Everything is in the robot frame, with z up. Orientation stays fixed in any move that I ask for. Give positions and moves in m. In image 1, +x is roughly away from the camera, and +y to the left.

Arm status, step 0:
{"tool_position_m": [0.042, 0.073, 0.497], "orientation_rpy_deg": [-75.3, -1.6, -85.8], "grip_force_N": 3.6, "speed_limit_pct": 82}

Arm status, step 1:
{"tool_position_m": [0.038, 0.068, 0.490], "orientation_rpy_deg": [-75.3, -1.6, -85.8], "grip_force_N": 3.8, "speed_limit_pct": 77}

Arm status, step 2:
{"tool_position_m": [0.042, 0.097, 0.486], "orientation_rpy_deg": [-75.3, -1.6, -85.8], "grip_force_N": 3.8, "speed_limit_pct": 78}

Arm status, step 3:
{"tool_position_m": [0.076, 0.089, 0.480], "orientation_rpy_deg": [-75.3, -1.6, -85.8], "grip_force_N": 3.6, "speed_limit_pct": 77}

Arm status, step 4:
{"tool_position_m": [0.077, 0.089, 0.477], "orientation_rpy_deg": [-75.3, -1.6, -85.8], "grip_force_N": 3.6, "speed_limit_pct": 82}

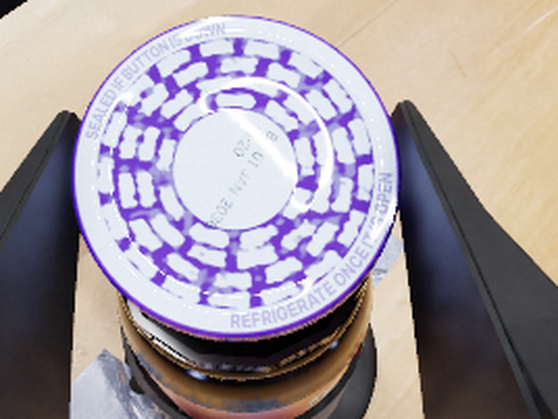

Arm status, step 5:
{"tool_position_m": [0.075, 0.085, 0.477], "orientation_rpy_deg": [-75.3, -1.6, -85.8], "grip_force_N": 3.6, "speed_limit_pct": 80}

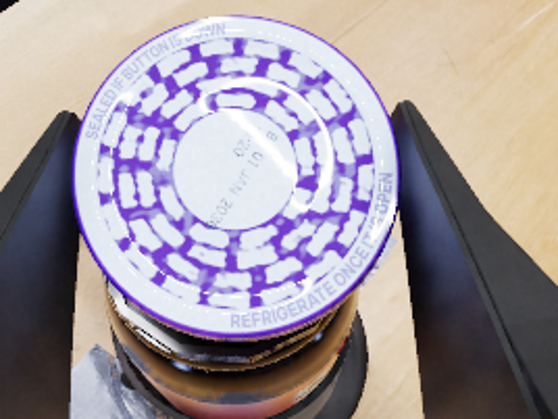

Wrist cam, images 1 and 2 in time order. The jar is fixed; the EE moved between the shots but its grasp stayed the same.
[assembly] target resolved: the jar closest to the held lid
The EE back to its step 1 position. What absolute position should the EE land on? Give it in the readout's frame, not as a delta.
[0.038, 0.068, 0.490]

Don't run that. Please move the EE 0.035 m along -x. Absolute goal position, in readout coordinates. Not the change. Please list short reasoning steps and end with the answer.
Now at [0.075, 0.085, 0.477]
Move by [-0.035, 0.000, 0.000]
x: 0.075 - 0.035 = 0.040
y: 0.085 + 0.000 = 0.085
z: 0.477 + 0.000 = 0.477
Final answer: [0.040, 0.085, 0.477]

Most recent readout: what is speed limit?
80%
